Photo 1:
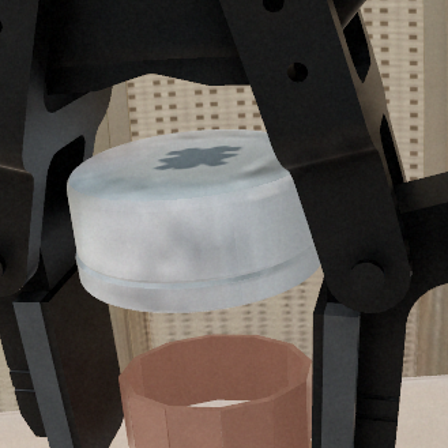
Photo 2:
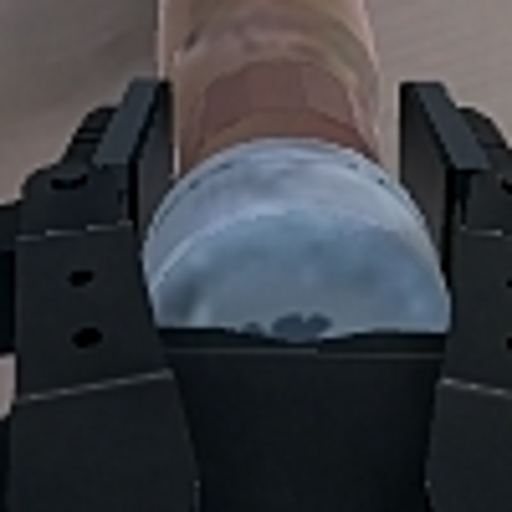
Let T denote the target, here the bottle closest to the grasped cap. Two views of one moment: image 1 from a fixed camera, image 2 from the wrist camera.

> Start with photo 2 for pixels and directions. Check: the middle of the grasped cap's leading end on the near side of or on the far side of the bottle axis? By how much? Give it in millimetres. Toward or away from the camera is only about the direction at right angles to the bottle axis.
near side, 3.2 mm
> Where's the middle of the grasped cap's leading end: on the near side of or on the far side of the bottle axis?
near side
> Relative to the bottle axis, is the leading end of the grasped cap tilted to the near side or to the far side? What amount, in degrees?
far side, 8.1°
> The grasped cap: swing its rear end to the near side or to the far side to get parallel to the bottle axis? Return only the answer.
far side
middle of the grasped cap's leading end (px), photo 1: (201, 257)
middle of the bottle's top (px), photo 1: (214, 367)
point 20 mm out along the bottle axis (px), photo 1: (207, 260)
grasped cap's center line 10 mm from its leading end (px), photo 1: (195, 201)
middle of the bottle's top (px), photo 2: (281, 198)
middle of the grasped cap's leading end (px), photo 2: (287, 274)
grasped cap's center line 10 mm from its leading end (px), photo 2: (290, 321)
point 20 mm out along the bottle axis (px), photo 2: (286, 286)
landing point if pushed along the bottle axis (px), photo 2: (281, 181)
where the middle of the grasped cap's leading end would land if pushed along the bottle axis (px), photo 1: (210, 374)
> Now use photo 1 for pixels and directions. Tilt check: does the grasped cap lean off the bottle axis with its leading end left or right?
right
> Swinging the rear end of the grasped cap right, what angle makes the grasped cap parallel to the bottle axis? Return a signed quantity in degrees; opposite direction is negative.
+1.9
